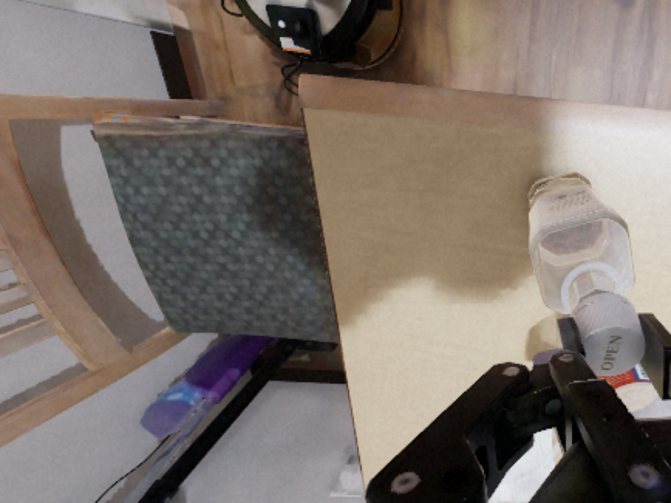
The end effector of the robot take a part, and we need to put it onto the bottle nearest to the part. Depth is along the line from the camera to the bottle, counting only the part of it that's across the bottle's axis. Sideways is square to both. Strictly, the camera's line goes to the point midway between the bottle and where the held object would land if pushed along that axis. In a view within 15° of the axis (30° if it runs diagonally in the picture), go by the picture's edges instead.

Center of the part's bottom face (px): (602, 319)
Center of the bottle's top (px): (599, 310)
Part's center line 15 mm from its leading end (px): (608, 342)
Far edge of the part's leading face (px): (610, 342)
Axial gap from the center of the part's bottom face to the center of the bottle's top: 0.4 cm
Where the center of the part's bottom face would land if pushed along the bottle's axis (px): (601, 315)
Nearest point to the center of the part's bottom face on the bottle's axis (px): (600, 315)
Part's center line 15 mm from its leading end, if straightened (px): (608, 337)
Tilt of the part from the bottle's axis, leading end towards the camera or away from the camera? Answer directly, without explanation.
Towards
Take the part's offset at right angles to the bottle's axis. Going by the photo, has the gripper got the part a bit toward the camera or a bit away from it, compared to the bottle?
A bit away from the camera, 3 mm.
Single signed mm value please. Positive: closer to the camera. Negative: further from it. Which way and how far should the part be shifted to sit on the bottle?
3
